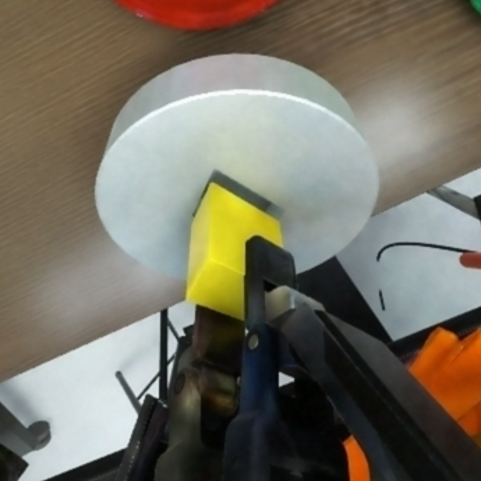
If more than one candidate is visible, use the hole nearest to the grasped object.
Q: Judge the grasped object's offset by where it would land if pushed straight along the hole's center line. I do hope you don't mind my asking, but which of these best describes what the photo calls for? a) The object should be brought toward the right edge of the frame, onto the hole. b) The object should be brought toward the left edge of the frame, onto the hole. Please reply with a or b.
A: a
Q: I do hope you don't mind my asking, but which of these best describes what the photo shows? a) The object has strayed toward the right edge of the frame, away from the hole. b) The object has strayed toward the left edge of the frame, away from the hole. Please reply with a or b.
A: b
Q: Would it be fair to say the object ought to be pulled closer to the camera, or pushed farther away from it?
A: pulled
